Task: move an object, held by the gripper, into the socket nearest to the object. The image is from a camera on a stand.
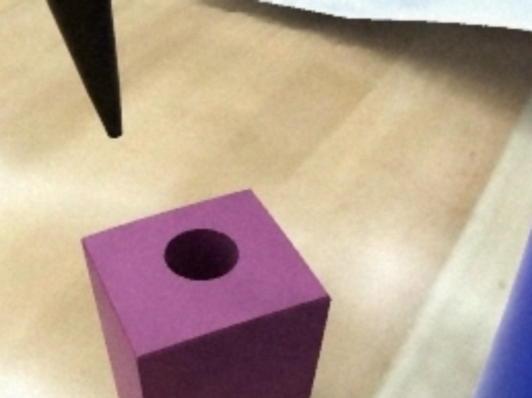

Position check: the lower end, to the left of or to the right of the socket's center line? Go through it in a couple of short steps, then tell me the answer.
Lower end at (115, 133), socket at (201, 253)
Gap along the axis ≈ 25.5 mm
Pushed straight in, it lands at (140, 291)
Its miss has a component of 64.5 px to the left
Scale that way ≈ 7.38 px/mm
Offset = 64.5 / 7.38 = 8.7 mm
=> Left
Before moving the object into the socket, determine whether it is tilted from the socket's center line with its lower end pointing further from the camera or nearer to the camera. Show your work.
If it were straight, the object would be seen about 57° from end-on
It's seen about 52° from end-on
Its rear end leans 57 - 52 = 5° nearer to the camera, so its lower end points further from the camera
=> Further
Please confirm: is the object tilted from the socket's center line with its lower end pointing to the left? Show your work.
Lower end at (115, 133)
10 mm back along its center line: (95, 58)
If it were straight, that would be at (101, 52)
The difference has a component of 6.5 px to the left
At about 10.65 px/mm, that's 6.5 / 10.65 = 0.6 mm
Its rear end leans asin(0.6 / 10) = 3° that way, so its lower end points to the right
=> No
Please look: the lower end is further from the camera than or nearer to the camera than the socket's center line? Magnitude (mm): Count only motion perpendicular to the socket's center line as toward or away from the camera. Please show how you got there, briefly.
Lower end at (115, 133), socket at (201, 253)
Gap along the axis ≈ 25.5 mm
Pushed straight in, it lands at (140, 291)
Its miss has a component of 32.8 px nearer to the camera
Scale that way ≈ 5.21 px/mm
Offset = 32.8 / 5.21 = 6.3 mm
=> Nearer, 6.3 mm
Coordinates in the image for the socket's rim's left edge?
(163, 256)
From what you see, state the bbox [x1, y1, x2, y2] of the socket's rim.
[163, 228, 239, 280]
